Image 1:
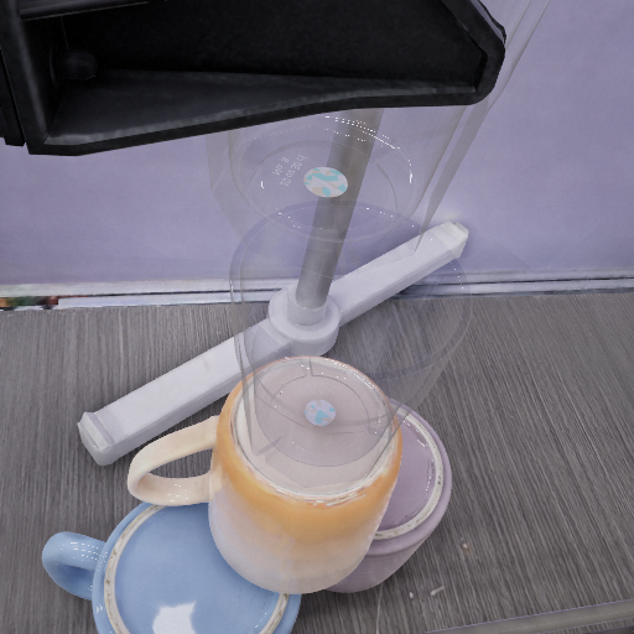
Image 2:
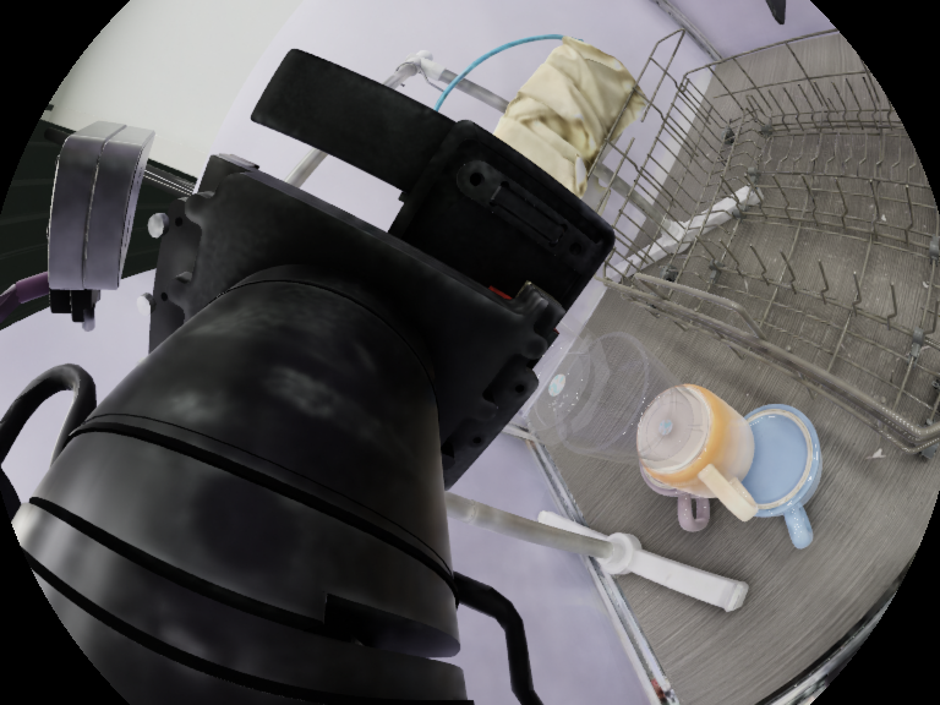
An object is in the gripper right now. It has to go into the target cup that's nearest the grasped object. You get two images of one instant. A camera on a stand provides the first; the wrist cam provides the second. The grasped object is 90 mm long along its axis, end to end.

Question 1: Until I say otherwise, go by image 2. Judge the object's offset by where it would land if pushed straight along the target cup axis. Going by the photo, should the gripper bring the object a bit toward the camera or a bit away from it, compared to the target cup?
A bit away from the camera, 13 mm.
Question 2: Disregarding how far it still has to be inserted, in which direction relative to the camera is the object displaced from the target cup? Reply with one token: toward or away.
toward
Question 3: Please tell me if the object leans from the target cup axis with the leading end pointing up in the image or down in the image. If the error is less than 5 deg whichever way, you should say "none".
none
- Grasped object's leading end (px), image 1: [323, 196]
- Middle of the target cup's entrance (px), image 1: [352, 279]
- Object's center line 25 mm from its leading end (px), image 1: [336, 129]
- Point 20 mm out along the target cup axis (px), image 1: [363, 237]
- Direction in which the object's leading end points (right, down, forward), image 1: [-0.13, 0.60, 0.79]
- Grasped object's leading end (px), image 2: [564, 389]
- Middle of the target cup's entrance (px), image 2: [596, 390]
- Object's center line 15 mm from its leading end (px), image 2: [544, 377]
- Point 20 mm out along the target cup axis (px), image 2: [574, 379]
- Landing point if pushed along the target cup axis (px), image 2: [602, 408]
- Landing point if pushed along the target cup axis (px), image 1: [309, 270]
